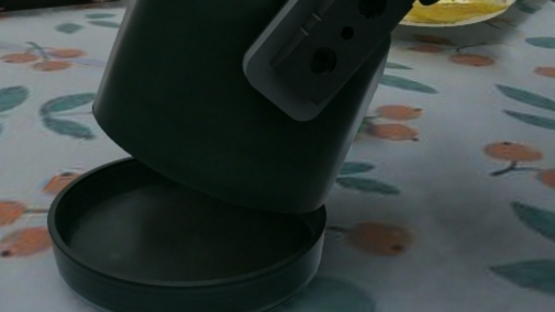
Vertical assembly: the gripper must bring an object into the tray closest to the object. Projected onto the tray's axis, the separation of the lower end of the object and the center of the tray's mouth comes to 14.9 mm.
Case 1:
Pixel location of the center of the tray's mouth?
(190, 206)
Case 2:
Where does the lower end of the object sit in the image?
(215, 146)
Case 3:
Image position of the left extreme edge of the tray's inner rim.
(56, 207)
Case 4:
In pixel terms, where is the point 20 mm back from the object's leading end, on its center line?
(239, 87)
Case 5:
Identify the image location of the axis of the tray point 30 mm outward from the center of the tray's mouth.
(188, 113)
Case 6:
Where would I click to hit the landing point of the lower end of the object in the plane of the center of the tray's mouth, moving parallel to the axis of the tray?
(215, 188)
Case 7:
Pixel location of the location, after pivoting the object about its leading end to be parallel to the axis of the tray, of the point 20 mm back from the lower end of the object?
(215, 83)
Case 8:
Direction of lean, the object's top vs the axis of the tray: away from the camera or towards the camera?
Away
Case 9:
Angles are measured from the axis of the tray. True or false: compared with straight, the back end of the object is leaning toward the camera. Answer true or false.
false
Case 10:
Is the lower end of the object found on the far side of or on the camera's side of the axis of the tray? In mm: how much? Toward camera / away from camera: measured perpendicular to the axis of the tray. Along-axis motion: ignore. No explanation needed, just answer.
11.3 mm to the far side
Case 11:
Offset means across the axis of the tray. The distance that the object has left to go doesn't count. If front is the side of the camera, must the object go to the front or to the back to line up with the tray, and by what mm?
To the front, 11.3 mm.
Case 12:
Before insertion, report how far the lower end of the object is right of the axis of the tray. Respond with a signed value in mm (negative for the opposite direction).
8.0
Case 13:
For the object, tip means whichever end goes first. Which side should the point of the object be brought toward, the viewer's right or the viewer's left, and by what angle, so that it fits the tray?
The viewer's right, 21°
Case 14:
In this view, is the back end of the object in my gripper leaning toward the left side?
No
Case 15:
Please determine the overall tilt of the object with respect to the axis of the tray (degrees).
21
